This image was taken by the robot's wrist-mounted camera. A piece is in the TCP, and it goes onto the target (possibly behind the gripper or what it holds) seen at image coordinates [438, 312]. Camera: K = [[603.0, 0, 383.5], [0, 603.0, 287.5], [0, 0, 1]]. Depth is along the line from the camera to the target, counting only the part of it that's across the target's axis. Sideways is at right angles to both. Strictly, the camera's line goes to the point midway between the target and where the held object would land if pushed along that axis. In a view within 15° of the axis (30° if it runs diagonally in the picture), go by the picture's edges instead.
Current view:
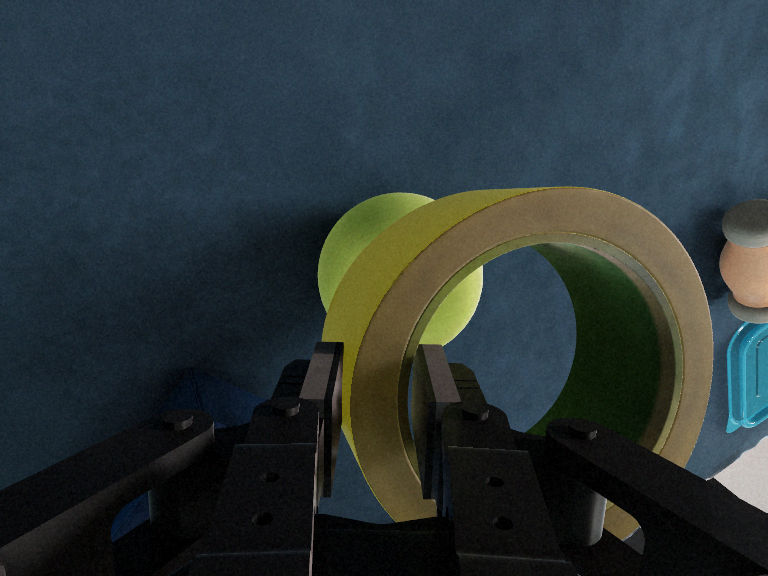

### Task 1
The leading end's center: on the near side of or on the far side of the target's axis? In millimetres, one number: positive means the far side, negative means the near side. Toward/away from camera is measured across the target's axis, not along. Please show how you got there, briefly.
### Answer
Leading end at [475, 344], target at [438, 312]
Gap along the axis ≈ 17.7 mm
Pushed straight on, it lands at [449, 319]
Its miss has a component of 12.8 px to the far side
Scale that way ≈ 2.1 px/mm
Offset = 12.8 / 2.1 = 6.1 mm
Final answer: 6.1
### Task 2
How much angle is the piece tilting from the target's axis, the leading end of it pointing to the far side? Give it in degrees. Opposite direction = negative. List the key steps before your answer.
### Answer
If it were straight, the piece would be seen about 46° from end-on
It's seen about 26° from end-on
Its tail end leans 46 - 26 = 20° to the near side, so its leading end points to the far side
Final answer: 20
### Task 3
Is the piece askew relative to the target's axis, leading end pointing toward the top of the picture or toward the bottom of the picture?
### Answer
down
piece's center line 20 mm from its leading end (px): [500, 359]
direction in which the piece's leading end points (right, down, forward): [-0.24, -0.14, 0.96]
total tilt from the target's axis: 21°
